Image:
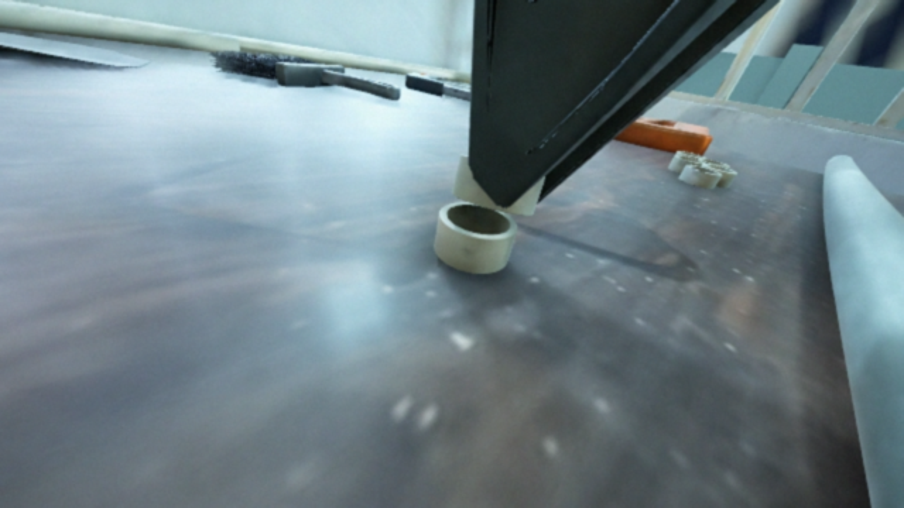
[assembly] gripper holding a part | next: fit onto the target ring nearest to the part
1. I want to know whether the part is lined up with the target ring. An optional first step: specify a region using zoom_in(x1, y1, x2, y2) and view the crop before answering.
zoom_in(380, 120, 550, 290)
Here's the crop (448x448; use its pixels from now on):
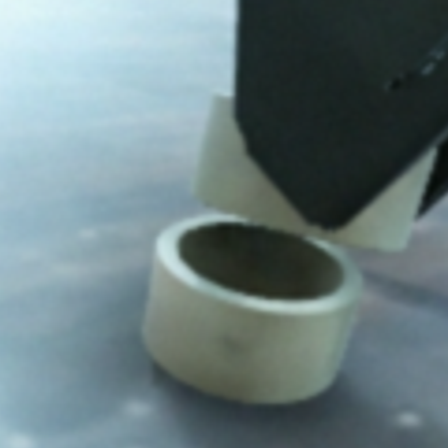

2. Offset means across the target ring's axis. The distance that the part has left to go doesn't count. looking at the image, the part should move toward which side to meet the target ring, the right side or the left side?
the left side

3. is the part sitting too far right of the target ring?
yes

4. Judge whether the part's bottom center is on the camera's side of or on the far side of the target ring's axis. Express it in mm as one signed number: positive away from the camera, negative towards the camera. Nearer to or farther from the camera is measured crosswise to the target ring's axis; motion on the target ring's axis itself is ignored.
-0.7

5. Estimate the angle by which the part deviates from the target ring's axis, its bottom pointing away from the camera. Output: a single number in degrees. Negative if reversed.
-14.9

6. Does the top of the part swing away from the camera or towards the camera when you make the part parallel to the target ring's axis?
Towards
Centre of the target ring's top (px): [261, 258]
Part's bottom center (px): [295, 220]
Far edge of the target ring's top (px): [271, 219]
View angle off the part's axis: 83.3°
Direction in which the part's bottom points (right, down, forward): [-0.24, 0.92, 0.30]
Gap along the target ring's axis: 5.1 mm
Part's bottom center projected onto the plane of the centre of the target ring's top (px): [283, 267]
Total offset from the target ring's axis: 2.5 mm
